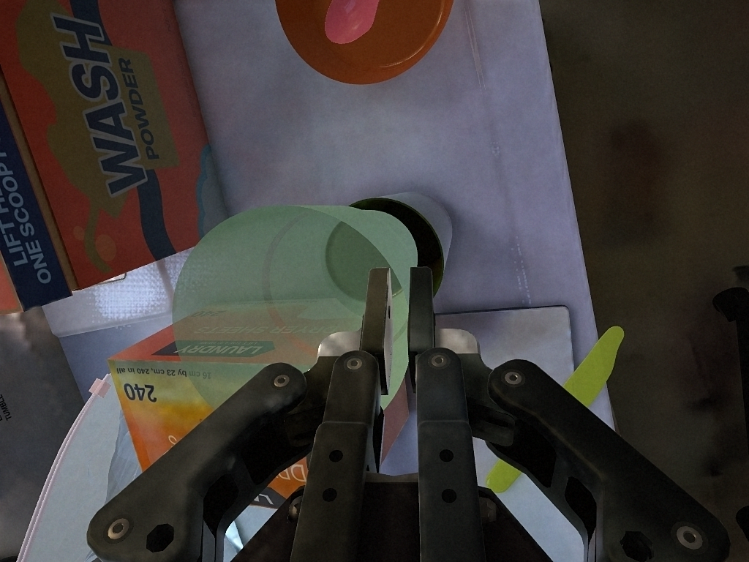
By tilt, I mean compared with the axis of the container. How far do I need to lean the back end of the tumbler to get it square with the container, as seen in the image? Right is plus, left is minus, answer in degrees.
-5.3°

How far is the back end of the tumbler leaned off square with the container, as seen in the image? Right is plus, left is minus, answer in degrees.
5.3°

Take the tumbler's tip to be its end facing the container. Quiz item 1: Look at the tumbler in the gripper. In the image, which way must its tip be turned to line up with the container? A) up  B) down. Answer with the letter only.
A

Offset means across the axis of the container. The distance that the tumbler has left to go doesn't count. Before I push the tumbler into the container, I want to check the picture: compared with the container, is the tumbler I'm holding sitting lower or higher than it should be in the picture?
higher

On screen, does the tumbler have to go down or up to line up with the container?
Down
